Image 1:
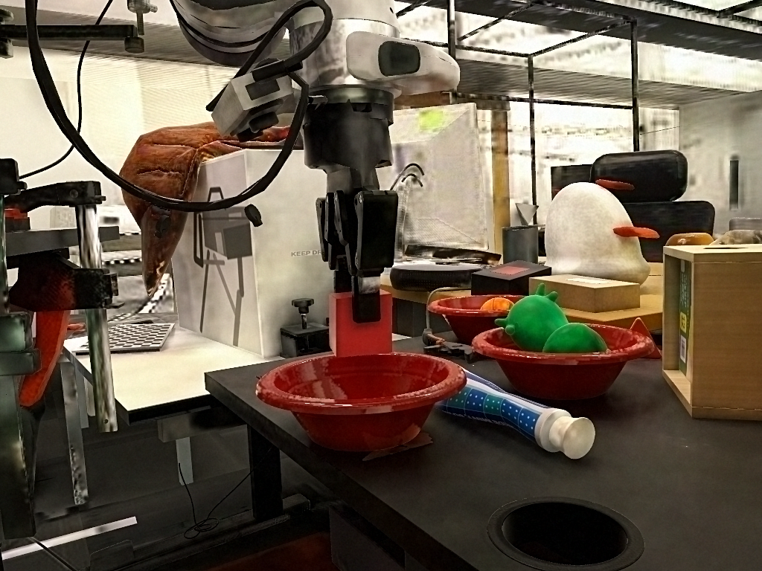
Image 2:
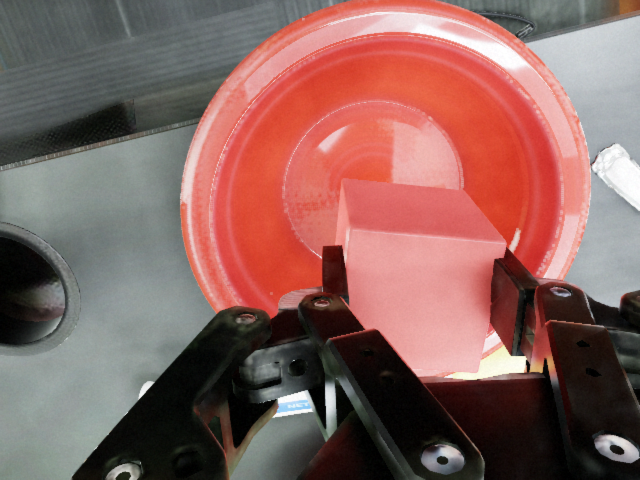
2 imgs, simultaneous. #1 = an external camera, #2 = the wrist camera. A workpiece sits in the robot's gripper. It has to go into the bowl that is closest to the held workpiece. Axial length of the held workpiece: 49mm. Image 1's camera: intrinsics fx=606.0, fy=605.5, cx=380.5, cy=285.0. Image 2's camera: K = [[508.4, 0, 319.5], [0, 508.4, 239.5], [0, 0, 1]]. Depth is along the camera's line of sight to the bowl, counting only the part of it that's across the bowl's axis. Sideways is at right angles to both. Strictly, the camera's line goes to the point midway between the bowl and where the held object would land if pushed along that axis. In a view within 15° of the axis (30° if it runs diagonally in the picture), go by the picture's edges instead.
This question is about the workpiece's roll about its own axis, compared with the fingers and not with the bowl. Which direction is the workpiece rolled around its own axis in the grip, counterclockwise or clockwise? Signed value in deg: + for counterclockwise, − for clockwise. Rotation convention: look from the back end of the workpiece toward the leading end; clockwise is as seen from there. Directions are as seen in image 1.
-8
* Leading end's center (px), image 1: (359, 349)
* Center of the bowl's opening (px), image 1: (362, 373)
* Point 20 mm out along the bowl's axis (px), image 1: (361, 350)
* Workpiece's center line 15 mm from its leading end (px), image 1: (358, 332)
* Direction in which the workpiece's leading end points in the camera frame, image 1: [0.04, 0.99, 0.11]
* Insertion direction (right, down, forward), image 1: [0.05, 0.99, 0.11]
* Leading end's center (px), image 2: (395, 240)
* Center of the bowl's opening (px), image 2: (386, 225)
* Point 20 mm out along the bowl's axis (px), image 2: (393, 242)
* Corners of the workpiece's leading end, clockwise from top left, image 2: (341, 177), (468, 190), (443, 298), (327, 287)
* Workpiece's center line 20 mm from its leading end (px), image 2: (404, 262)
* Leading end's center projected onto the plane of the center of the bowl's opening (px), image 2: (387, 223)
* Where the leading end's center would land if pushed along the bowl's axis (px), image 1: (360, 373)
